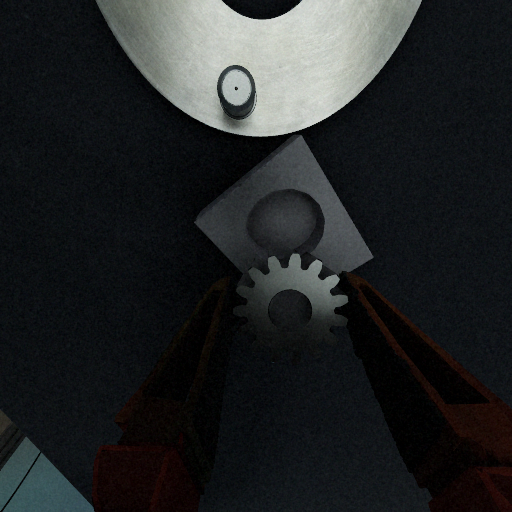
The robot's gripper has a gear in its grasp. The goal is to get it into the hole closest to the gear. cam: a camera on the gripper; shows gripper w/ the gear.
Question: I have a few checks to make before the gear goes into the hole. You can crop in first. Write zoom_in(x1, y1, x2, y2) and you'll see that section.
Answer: zoom_in(180, 140, 420, 380)
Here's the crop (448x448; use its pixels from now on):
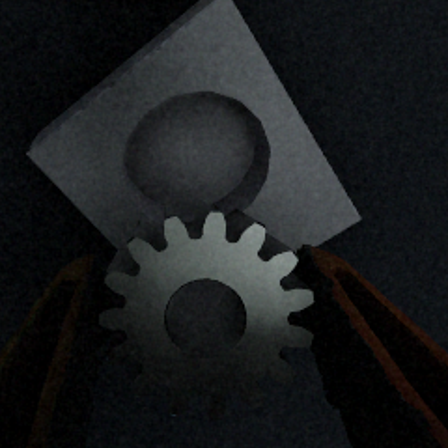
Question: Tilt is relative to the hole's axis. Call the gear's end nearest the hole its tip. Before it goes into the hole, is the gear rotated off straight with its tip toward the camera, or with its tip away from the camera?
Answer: It's rotated with its tip away from the camera.
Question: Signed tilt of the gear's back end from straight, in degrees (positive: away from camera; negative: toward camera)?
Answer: -21.9°
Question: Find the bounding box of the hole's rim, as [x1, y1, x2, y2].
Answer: [122, 91, 269, 230]
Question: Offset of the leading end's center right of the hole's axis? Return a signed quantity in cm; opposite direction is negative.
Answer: -0.97
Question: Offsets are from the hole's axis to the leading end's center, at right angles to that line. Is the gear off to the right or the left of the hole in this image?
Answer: The left
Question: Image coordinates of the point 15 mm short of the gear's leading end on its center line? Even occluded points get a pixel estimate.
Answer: (200, 301)
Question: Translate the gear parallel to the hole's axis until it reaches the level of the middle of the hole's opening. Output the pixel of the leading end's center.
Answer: (181, 225)
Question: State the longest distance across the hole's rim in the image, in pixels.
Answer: 150 px
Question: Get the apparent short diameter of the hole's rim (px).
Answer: 136 px
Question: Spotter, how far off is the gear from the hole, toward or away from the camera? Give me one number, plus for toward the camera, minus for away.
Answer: -17.4 mm
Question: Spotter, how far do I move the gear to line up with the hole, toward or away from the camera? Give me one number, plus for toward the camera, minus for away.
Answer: +17.4 mm
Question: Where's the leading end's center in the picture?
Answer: (196, 283)
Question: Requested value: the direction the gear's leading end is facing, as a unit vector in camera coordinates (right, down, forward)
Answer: [0.05, -0.11, 0.99]
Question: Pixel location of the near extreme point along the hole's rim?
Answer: (175, 95)
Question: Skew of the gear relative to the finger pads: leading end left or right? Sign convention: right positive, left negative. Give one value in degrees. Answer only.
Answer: -0.3
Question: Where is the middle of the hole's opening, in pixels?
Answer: (196, 166)
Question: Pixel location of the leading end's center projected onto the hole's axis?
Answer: (216, 214)
